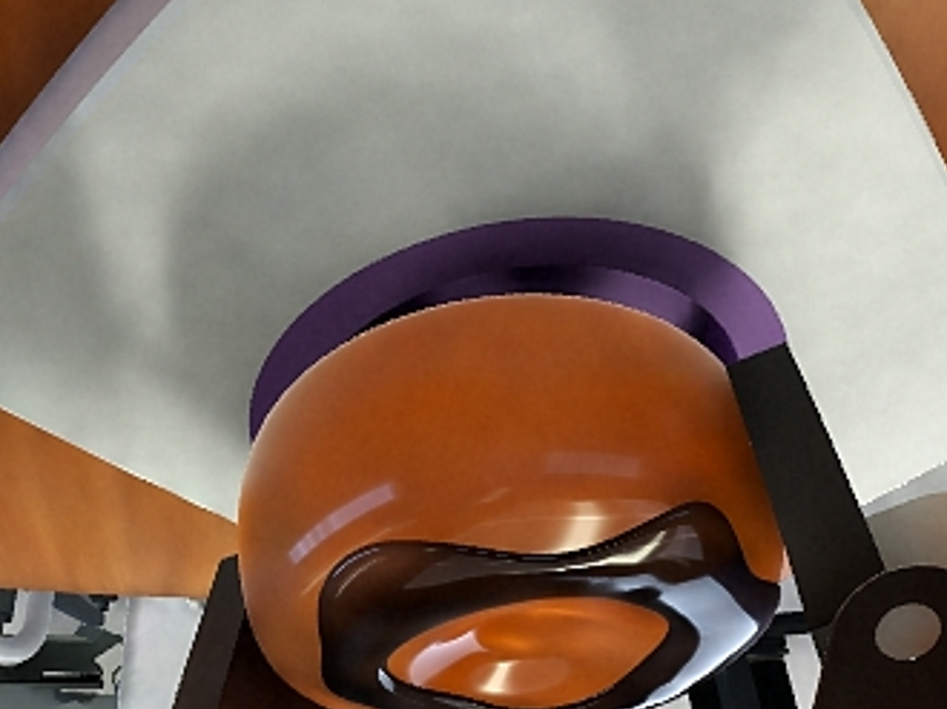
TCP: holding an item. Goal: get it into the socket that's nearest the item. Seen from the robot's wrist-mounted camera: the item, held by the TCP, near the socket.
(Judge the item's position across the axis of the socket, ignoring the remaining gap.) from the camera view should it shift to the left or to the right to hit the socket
to the right
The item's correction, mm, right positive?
4.0 mm
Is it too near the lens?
Yes
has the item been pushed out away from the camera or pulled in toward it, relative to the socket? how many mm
pulled in toward the camera, 12.5 mm
